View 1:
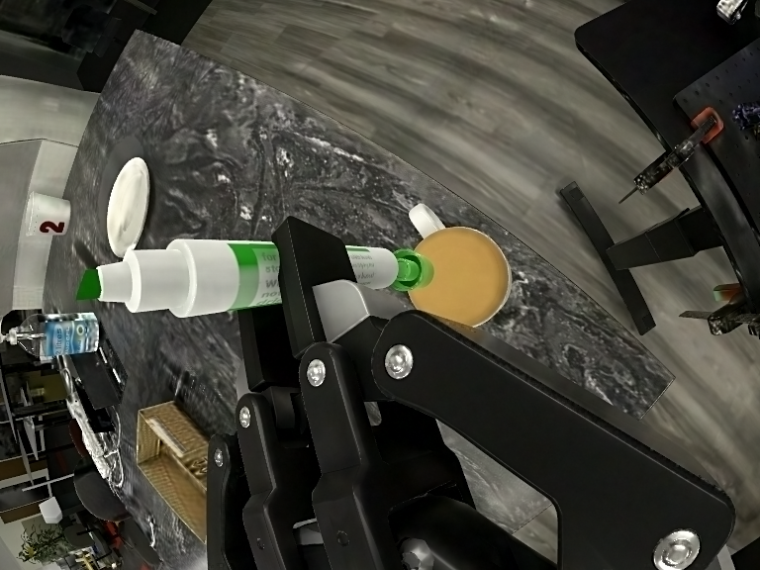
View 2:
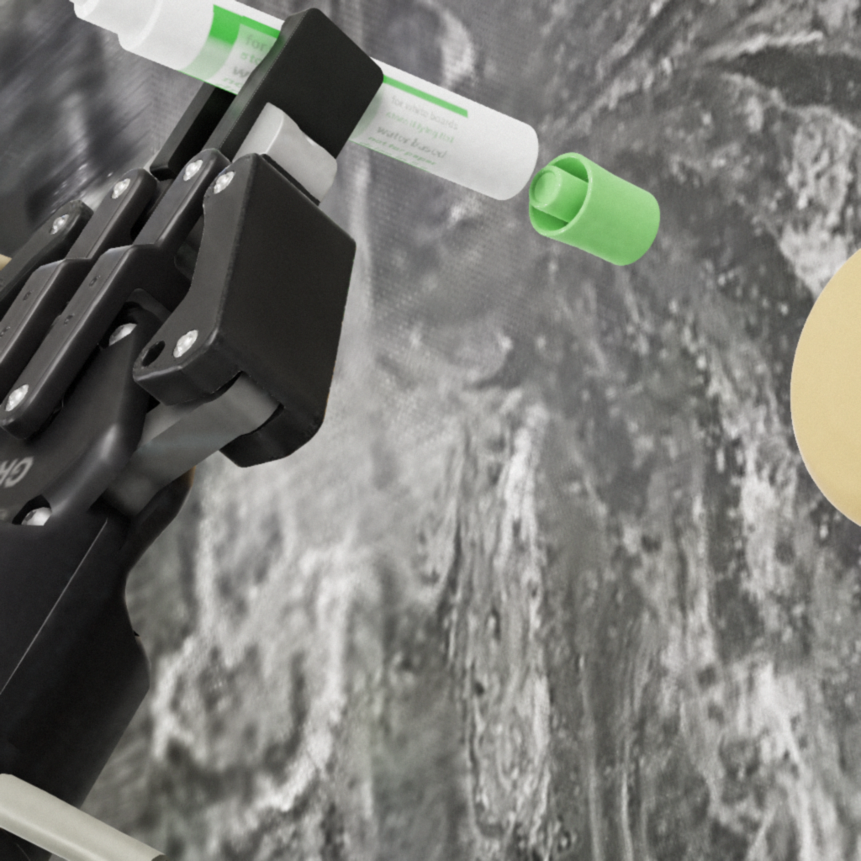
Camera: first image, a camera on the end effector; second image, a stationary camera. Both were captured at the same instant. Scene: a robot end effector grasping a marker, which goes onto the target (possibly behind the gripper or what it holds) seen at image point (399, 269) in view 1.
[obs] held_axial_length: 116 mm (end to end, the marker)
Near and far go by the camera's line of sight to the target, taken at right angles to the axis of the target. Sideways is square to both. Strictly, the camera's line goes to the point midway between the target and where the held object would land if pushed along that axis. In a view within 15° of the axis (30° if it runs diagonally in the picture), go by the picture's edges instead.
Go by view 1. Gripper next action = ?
Tilt the marker's tail end 4 degrees up in the image and 5 degrees closer to the camera, pivoting on its leading end. Move the marker 6.9 mm closer to the camera. Then push it straight on.
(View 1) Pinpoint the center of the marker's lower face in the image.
(381, 268)
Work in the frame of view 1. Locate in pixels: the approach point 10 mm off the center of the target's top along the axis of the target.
(391, 268)
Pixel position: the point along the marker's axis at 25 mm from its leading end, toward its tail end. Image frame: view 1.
(348, 269)
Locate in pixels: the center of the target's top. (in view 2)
(543, 186)
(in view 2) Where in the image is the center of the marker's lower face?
(514, 163)
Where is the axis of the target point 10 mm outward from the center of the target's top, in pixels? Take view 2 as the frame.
(509, 170)
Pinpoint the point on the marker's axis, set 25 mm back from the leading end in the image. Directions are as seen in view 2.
(419, 123)
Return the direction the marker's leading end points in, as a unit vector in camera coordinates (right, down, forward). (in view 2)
[0.80, 0.27, 0.54]
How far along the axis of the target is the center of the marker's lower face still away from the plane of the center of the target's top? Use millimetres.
4.3 mm
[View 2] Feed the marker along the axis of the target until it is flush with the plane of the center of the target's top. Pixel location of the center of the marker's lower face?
(529, 169)
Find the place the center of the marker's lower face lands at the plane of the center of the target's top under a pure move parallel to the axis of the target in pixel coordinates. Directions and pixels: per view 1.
(384, 268)
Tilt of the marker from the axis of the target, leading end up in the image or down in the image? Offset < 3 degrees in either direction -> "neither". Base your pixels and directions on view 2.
neither
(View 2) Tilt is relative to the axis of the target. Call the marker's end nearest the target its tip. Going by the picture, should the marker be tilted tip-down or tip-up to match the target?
tip-down
